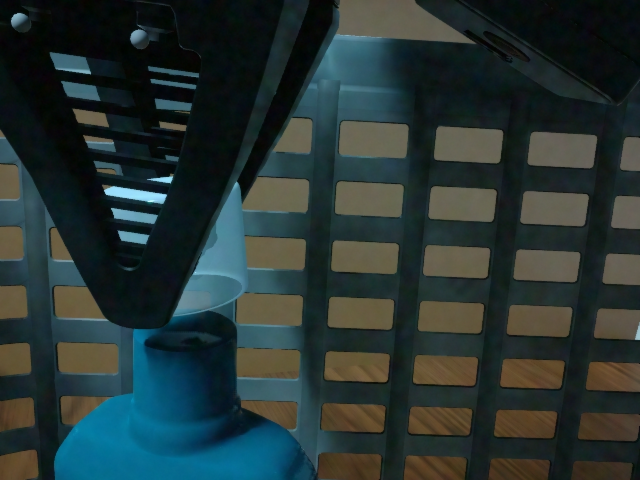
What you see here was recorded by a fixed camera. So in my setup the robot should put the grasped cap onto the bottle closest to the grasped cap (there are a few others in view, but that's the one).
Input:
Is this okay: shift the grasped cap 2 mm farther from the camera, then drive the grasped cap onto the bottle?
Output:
Not yet. Swing the grasped cap's tail end 6.5 degrees right and 2.3 degrees closer to the camera, pivoting on its lower end. Then make that move, and guide it straight on.
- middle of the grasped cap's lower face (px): (182, 293)
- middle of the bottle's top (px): (185, 325)
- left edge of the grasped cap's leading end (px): (112, 302)
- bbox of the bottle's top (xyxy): [132, 306, 236, 348]
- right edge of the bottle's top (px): (236, 324)
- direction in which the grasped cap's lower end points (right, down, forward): [0.06, 0.97, 0.25]
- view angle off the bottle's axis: 66.2 degrees
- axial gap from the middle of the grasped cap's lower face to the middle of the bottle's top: 10 mm
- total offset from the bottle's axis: 2 mm
